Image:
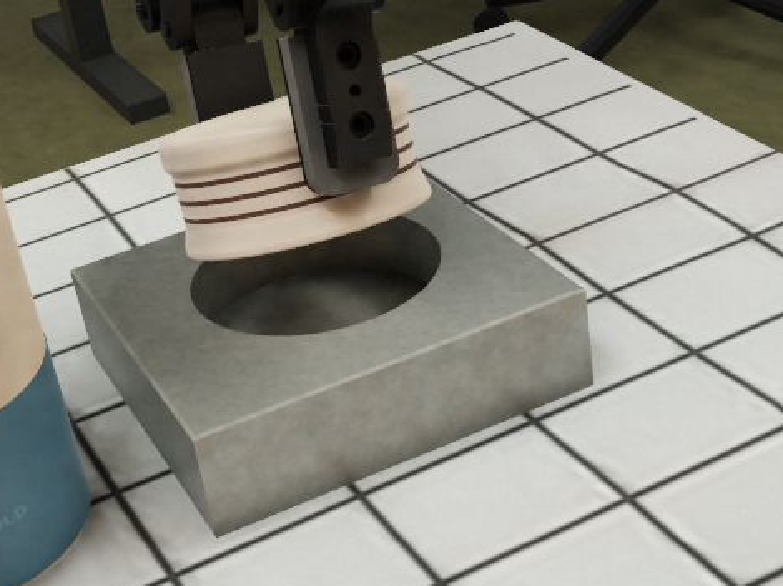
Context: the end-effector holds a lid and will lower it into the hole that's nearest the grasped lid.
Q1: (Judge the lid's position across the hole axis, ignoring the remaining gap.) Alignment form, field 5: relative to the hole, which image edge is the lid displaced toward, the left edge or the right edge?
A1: Right edge
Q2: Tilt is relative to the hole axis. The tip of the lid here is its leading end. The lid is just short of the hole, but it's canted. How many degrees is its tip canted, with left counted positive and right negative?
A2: -4°
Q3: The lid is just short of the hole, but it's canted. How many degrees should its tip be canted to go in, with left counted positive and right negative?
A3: +4°
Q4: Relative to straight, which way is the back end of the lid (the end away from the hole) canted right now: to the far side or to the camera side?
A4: Far side
